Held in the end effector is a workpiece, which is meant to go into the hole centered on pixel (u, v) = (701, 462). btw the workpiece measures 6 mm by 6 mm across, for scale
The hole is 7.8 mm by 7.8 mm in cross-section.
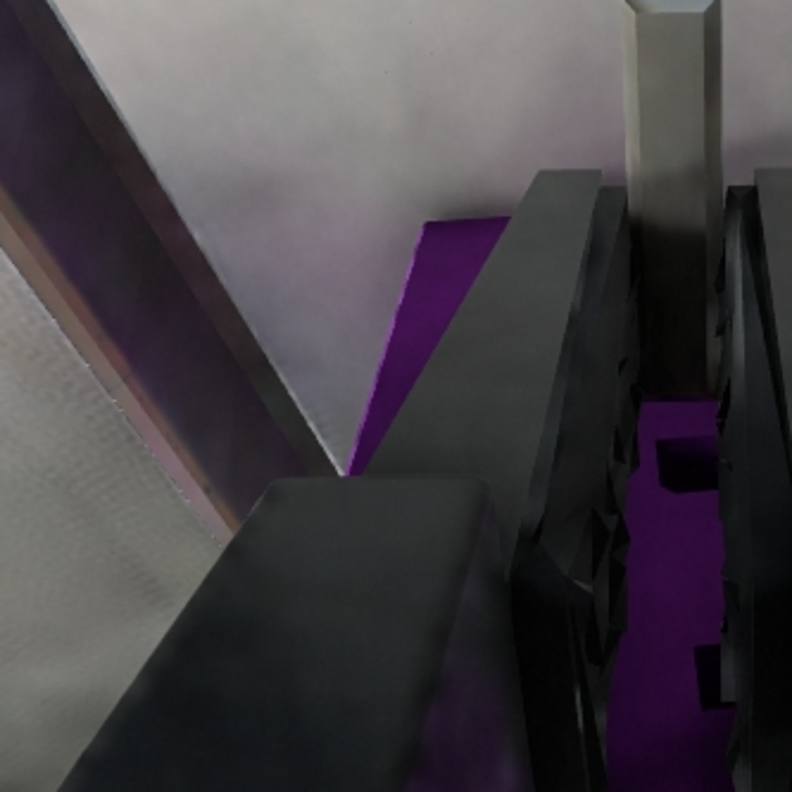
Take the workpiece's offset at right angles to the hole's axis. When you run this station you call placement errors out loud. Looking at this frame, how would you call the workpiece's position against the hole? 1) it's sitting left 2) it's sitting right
1

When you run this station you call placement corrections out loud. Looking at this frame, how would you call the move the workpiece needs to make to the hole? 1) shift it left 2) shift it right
2

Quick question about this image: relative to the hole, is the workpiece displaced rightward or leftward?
It's displaced leftward.

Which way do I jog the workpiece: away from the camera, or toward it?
away

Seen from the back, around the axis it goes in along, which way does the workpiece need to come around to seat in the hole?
Counterclockwise

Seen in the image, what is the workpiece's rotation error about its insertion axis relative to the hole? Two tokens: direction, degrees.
clockwise 8

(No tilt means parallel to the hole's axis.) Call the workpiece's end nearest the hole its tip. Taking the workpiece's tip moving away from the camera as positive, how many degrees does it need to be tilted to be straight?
10°

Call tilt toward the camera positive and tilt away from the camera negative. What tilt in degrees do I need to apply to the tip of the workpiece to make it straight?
-10°
